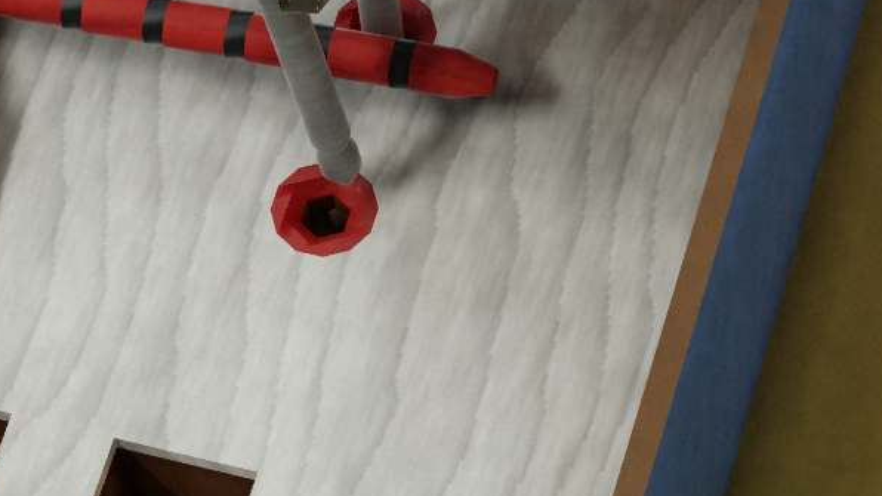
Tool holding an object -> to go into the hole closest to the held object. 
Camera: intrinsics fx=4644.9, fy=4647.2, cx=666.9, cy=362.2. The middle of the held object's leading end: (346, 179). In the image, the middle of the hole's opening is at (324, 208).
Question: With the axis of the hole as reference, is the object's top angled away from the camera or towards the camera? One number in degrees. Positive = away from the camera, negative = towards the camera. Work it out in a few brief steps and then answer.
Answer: If it were straight, the object would be seen about 29° from end-on
It's seen about 35° from end-on
Its top leans 35 - 29 = 6° away from the camera, so its leading end points towards the camera
=> 6
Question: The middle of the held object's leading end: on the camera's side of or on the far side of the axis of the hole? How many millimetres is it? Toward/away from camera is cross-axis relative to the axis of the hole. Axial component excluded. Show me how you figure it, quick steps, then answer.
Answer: Leading end at (346, 179), hole at (324, 208)
Gap along the axis ≈ 3.3 mm
Pushed straight in, it lands at (349, 195)
Its miss has a component of 8.9 px away from the camera
Scale that way ≈ 9.22 px/mm
Offset = 8.9 / 9.22 = 1.0 mm
=> Far side, 1.0 mm
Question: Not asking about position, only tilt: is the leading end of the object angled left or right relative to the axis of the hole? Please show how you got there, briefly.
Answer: Leading end at (346, 179)
20 mm back along its center line: (303, 61)
If it were straight, that would be at (329, 73)
The difference has a component of 23.8 px left
At about 11.02 px/mm, that's 23.8 / 11.02 = 2.2 mm
Its top leans asin(2.2 / 20) = 6° that way, so its leading end points right
=> Right
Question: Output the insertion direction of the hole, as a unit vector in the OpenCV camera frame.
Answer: [0.02, 0.44, 0.90]
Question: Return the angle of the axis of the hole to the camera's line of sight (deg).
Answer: 29°
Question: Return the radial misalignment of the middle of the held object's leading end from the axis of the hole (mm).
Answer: 2.7 mm
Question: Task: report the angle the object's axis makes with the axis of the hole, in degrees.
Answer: 8°
